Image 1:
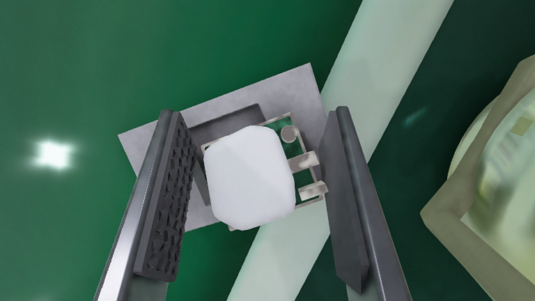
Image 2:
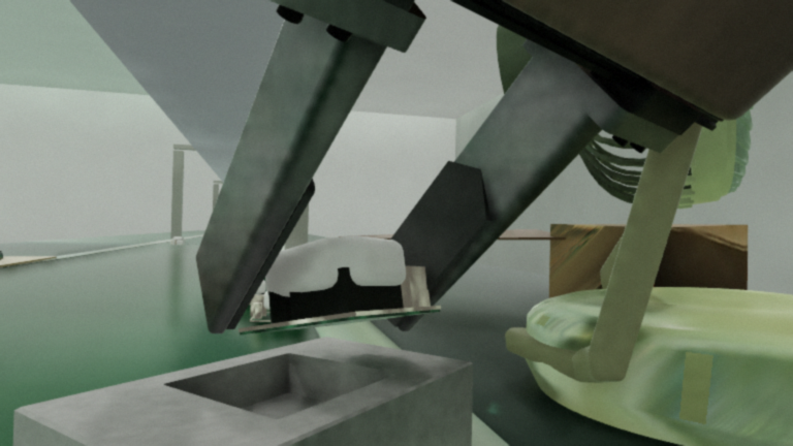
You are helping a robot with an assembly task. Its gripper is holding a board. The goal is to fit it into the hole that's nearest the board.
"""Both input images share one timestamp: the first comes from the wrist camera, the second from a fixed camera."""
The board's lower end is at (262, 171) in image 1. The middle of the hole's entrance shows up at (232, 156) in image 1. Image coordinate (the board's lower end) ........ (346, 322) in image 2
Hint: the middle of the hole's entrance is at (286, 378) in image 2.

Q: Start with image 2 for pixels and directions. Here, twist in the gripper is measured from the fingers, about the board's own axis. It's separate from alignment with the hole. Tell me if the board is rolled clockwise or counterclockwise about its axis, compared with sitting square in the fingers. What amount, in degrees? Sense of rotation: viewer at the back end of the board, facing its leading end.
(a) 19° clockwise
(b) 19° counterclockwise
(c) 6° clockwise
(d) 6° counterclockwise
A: b

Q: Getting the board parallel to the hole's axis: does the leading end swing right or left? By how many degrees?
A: left, 7°

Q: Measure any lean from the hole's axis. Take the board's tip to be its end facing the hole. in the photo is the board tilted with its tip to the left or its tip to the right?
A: right

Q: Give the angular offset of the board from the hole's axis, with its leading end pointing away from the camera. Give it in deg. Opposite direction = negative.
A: -11

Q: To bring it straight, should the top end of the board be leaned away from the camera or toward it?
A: Lean it 11 degrees toward the camera.

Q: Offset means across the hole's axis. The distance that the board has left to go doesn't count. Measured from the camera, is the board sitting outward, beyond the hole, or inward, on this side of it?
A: Outward
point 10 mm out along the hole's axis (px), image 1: (226, 162)
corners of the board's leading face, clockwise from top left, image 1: (201, 145), (295, 111), (326, 197), (230, 230)
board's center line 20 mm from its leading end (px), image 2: (339, 249)
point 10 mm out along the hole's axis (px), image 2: (287, 339)
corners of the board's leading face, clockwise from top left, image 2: (237, 335), (354, 319), (445, 311), (341, 324)
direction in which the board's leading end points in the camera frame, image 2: [0.12, 0.98, -0.19]
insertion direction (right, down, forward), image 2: [-0.02, 1.00, -0.01]
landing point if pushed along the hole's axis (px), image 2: (345, 372)
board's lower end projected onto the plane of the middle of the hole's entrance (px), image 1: (265, 162)

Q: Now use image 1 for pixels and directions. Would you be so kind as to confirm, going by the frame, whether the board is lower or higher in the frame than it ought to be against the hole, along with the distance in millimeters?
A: Lower, 2.7 mm
